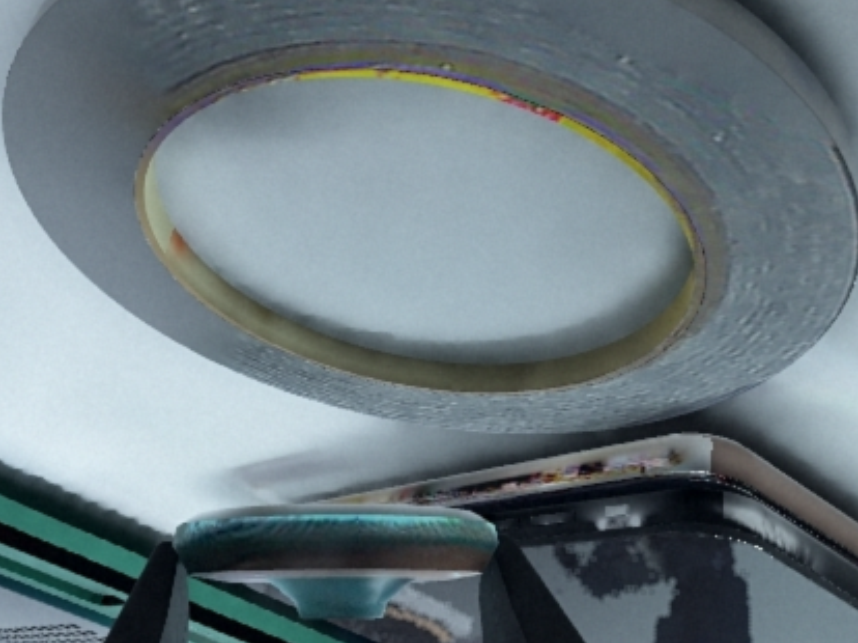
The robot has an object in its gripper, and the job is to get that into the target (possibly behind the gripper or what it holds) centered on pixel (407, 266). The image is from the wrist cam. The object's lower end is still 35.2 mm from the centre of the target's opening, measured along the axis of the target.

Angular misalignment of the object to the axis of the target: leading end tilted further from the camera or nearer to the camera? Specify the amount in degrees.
13° nearer
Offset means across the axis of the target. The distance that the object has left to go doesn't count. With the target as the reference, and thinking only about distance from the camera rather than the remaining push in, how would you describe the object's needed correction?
Closer to the camera
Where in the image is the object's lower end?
[335, 513]
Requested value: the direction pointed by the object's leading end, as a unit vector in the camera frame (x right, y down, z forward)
[-0.01, -0.96, 0.28]
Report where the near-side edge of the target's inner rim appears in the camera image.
[450, 86]
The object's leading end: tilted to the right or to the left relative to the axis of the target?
left
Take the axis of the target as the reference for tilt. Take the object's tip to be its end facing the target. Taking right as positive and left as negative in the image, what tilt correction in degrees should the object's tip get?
13°
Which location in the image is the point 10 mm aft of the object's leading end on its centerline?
[335, 589]
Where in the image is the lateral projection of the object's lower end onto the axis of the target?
[359, 494]
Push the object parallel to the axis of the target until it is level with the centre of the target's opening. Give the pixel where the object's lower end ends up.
[383, 294]
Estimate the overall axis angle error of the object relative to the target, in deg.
19
